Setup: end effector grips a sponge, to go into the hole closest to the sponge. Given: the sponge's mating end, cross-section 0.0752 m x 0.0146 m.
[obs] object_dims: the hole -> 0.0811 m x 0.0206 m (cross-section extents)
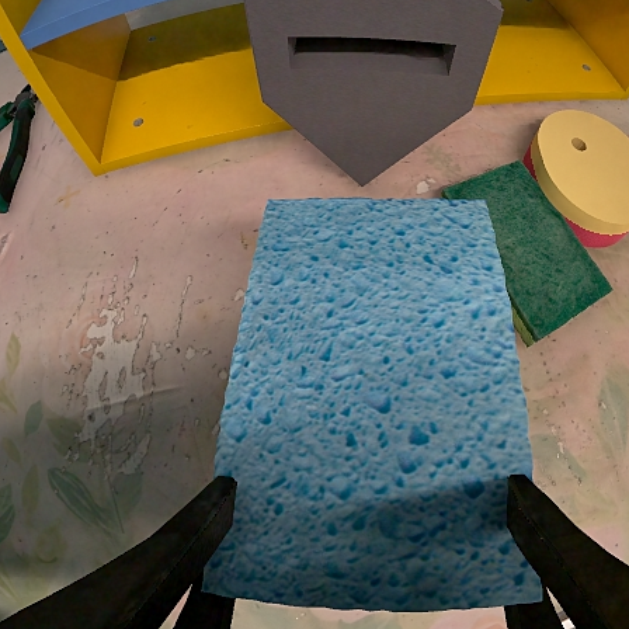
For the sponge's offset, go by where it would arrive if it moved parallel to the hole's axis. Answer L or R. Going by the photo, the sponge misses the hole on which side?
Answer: R
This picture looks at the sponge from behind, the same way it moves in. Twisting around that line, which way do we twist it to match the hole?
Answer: Clockwise.
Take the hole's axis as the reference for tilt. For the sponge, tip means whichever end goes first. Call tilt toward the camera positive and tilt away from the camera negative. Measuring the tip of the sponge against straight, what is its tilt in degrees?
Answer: -13°
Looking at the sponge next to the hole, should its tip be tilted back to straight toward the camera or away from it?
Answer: Its tip should be tilted back toward the camera.
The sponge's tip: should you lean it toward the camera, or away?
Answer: toward
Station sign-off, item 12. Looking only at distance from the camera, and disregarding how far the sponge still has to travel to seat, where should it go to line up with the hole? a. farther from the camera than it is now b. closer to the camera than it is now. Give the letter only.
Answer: a
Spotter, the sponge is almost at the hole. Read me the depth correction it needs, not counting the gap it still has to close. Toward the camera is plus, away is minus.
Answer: -4 mm
